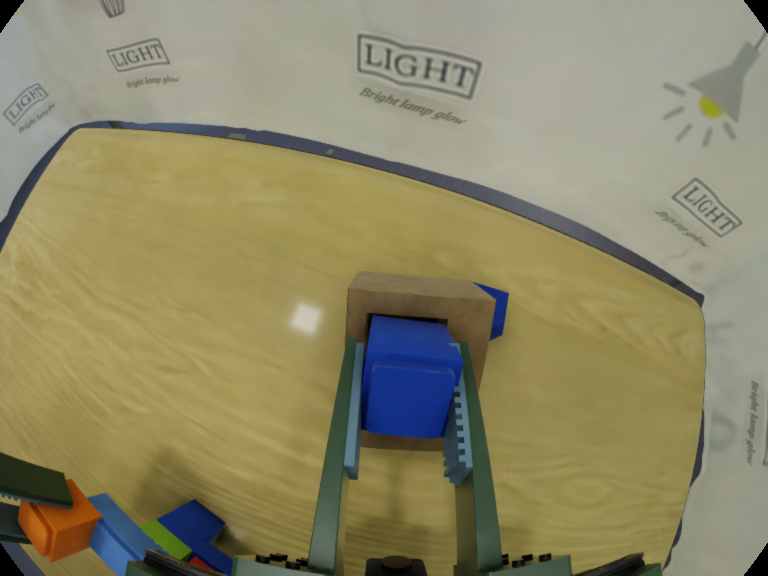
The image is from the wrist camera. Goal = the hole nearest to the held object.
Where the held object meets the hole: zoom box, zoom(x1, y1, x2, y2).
zoom(310, 250, 480, 420)
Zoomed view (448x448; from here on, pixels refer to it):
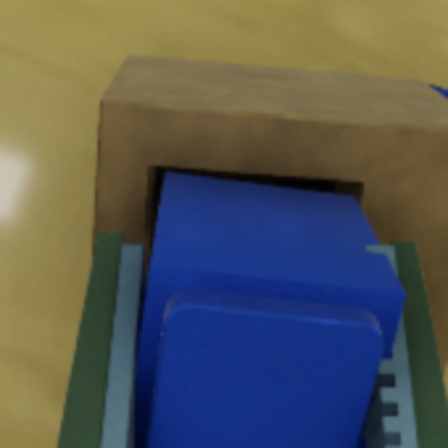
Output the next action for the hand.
Twist the held object 3° anticlockwise, as seen from its back end. Then slide it straight in.
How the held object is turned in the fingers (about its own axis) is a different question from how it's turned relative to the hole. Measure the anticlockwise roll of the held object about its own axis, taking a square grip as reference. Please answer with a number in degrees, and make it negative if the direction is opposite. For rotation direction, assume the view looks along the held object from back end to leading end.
-5
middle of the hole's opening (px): [246, 273]
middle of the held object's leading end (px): [246, 272]
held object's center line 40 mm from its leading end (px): [260, 396]
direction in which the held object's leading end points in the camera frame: [0.01, -0.20, 0.98]
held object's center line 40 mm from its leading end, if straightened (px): [258, 396]
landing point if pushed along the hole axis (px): [246, 270]
